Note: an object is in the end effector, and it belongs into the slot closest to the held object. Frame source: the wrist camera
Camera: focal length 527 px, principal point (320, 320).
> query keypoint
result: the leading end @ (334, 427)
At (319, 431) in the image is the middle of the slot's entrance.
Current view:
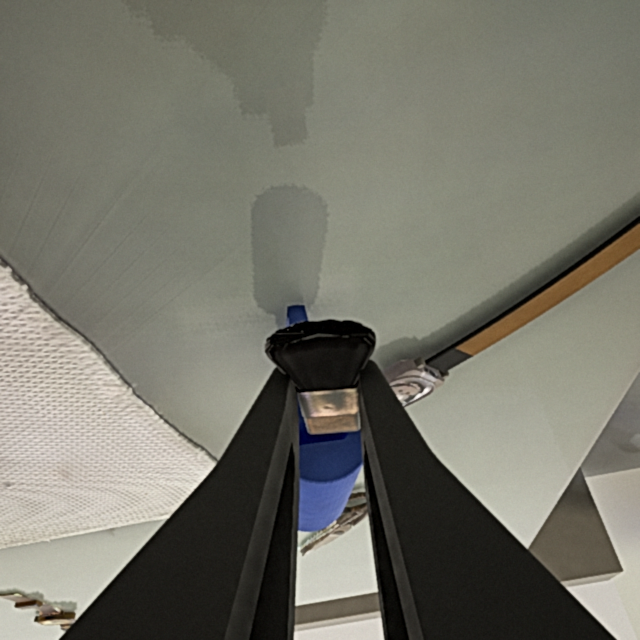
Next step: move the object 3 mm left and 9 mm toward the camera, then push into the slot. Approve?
Not yet. That move goes the wrong way. Tilt the object's back end 10° right and 4° away from the camera, pivoting on its leading end. Turn it 8° counterclockwise, as seen from its back end. Move the object 3 mm left and 9 mm away from the camera. Then push it straight in.
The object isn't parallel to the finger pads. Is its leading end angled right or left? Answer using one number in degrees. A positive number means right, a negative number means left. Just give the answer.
2
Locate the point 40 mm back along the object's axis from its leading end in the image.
(318, 330)
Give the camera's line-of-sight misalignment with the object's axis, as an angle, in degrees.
24°
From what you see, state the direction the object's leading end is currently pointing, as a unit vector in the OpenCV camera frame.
[0.09, 0.57, 0.82]
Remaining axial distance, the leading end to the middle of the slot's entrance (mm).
23 mm
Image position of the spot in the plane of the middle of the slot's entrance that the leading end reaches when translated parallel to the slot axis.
(324, 463)
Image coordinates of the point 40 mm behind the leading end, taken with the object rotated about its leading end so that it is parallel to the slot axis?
(361, 326)
